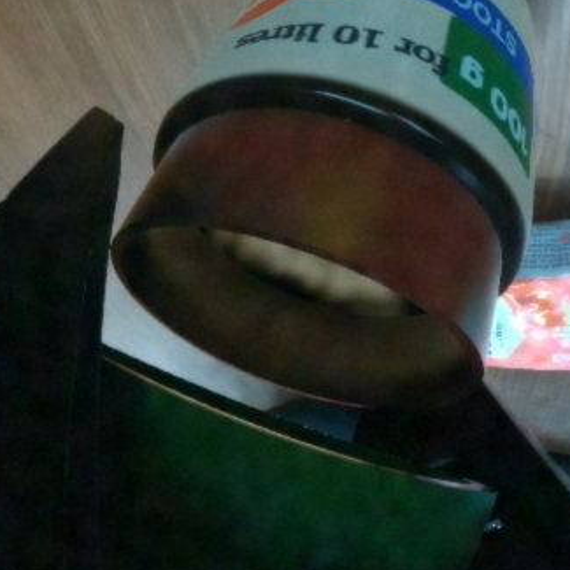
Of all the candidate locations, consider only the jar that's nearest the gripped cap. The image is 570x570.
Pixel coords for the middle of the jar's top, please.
(286, 339)

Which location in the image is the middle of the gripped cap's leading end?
(255, 413)

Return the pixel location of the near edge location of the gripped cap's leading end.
(249, 424)

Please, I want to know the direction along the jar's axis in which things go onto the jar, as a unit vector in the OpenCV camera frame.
[0.31, -0.72, 0.62]

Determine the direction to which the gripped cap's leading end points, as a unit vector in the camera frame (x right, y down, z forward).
[0.34, -0.83, 0.43]

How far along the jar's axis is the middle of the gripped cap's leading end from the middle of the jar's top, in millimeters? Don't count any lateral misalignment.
13.0 mm

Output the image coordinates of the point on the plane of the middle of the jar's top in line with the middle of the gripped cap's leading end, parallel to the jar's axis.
(286, 332)

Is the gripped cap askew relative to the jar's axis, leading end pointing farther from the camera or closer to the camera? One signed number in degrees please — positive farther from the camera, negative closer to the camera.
-12.7

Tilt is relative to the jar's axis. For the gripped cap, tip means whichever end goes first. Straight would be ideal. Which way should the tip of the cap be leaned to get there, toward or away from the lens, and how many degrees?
Away from the lens, 12.7°

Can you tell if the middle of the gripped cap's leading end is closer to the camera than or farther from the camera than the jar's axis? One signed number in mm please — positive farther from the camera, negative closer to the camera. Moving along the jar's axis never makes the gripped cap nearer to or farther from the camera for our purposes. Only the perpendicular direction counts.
-2.9

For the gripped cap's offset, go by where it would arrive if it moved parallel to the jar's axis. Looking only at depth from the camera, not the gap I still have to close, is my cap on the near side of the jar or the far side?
It's on the near side.
